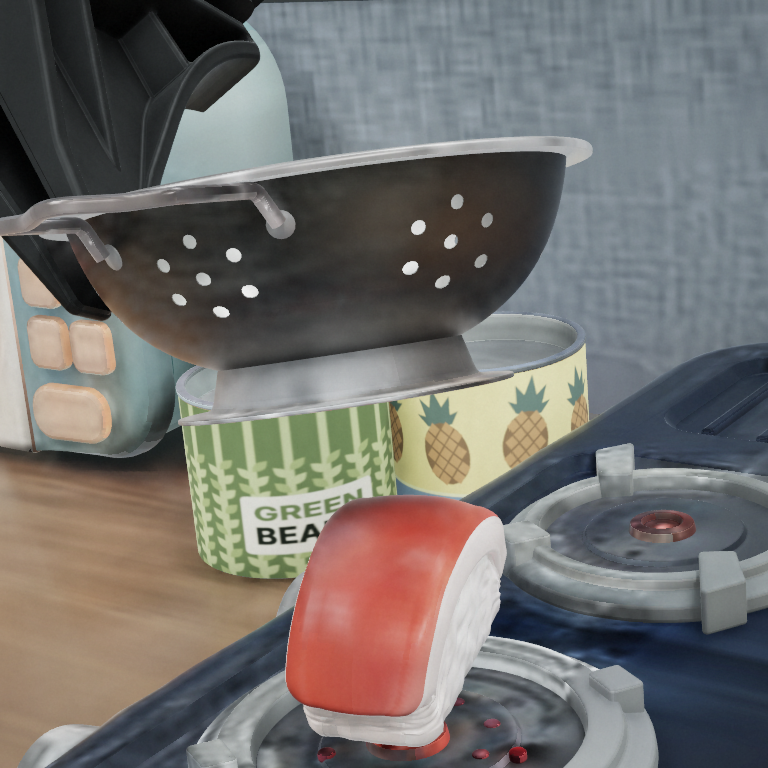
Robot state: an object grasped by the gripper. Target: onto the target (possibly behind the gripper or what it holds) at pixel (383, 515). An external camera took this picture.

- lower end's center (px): (346, 401)
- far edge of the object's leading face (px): (349, 395)
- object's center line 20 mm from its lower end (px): (330, 290)
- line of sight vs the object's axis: 88°
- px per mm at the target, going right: 5.6
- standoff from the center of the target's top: 20.1 mm
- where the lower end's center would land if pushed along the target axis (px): (357, 505)
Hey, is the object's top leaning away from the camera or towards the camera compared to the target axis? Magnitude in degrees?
16° away
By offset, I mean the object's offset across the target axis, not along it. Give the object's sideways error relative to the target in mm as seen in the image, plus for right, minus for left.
-4.3 mm
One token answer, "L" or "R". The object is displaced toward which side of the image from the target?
L
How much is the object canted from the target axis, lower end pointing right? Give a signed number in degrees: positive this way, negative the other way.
+3
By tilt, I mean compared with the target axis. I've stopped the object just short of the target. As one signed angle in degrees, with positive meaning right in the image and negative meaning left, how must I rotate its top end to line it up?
3°
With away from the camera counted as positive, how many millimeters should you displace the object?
-5.7 mm
